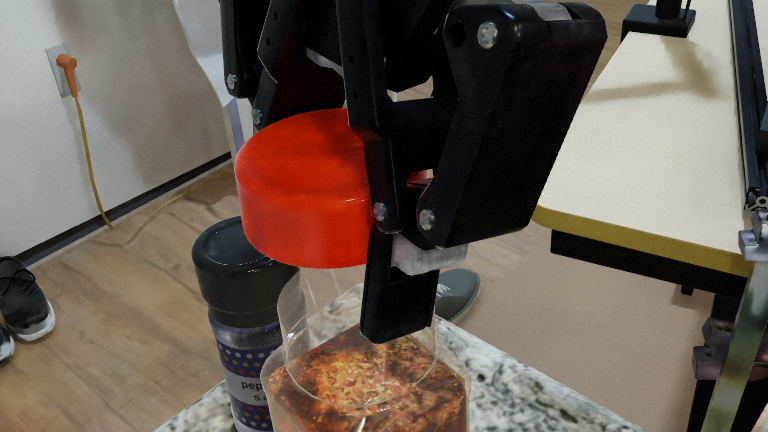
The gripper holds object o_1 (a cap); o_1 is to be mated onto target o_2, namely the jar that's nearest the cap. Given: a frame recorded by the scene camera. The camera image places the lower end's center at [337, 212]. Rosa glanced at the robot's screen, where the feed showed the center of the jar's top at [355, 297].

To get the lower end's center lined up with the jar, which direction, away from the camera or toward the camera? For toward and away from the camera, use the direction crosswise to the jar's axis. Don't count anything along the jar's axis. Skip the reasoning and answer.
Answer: Toward
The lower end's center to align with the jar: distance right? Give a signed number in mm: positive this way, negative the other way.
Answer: 2
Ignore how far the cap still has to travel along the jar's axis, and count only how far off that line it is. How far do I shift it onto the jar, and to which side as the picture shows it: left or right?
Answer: 2 mm to the right
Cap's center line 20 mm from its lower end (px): [331, 155]
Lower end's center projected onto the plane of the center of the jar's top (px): [347, 291]
